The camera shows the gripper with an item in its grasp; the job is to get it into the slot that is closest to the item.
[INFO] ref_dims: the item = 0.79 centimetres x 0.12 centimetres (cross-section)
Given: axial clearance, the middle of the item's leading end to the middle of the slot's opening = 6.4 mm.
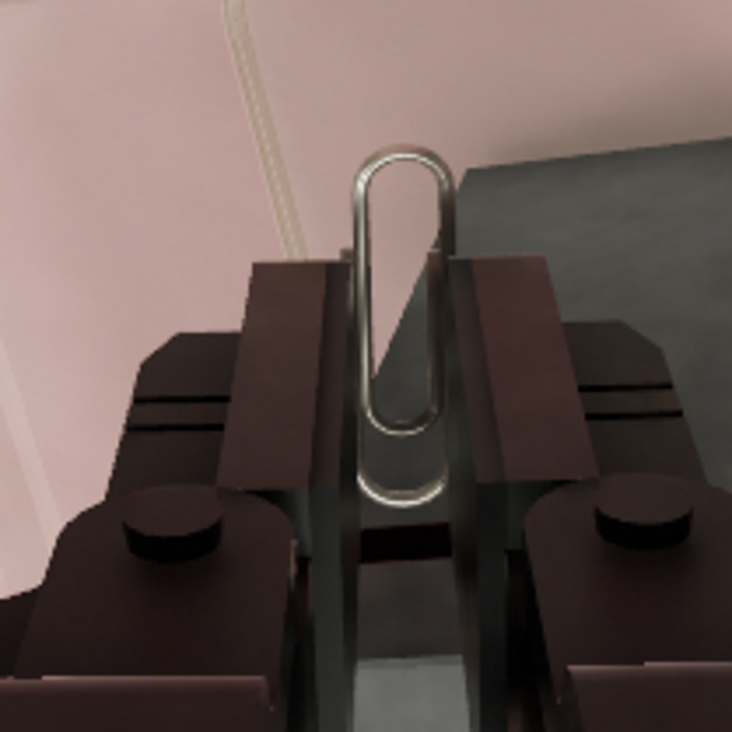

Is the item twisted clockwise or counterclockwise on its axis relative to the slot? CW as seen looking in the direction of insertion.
counterclockwise
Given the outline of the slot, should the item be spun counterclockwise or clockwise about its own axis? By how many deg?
15° clockwise
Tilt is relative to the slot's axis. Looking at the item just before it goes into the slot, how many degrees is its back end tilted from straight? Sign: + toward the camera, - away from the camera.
+3°
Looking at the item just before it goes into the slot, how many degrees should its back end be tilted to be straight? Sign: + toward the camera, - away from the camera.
-3°
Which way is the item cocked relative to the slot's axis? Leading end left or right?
left
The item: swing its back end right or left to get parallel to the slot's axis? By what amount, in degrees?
11° left
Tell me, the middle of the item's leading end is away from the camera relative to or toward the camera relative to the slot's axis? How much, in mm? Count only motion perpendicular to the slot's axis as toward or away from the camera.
5 mm toward
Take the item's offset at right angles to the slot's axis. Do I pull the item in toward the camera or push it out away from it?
Push it out away from the camera, 5 mm.
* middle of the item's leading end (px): (404, 506)
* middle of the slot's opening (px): (422, 541)
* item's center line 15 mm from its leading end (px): (400, 322)
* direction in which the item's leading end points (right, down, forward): [0.02, 0.92, 0.39]
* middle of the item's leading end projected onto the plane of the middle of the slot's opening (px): (424, 581)
